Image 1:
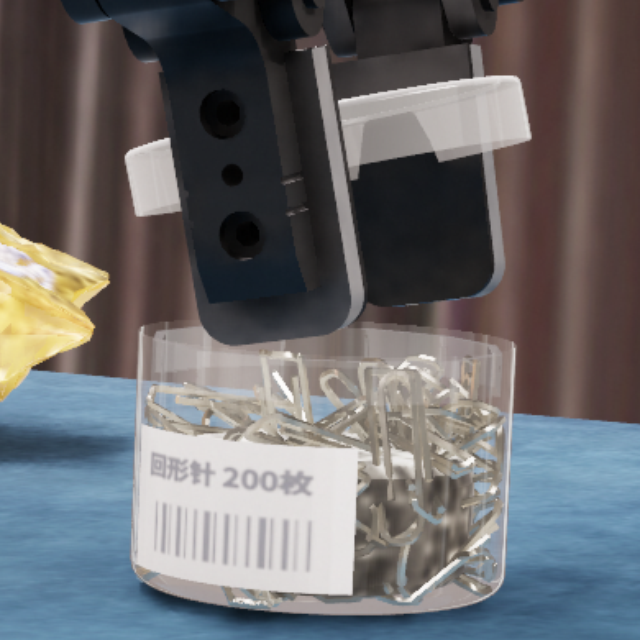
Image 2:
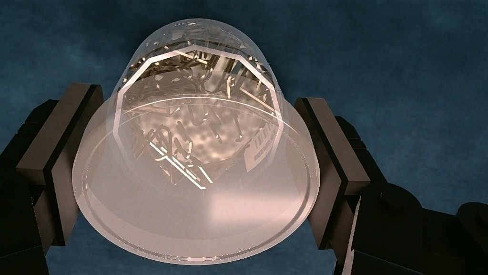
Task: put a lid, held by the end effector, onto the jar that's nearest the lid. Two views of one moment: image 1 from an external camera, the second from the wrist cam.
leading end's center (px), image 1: x=333, y=177
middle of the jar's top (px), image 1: x=327, y=342
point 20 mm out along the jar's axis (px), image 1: x=333, y=203
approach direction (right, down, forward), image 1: [-0.04, 0.99, 0.11]
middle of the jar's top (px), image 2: x=199, y=129
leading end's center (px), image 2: x=199, y=169
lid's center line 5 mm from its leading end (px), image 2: x=199, y=183
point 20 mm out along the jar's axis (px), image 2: x=199, y=161
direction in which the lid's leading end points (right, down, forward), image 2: [-0.07, -0.64, 0.77]
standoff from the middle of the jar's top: 23.7 mm
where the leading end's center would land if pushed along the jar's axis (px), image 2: x=200, y=129
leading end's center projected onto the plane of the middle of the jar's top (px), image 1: x=326, y=342
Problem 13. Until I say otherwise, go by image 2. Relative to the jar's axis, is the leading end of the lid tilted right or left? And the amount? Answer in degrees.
0°
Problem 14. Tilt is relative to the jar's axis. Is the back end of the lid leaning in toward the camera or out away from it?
away
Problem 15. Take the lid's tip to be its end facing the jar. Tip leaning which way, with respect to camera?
Toward the camera.
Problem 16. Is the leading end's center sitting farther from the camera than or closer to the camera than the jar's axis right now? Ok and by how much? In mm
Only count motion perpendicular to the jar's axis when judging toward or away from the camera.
farther, 0.1 mm
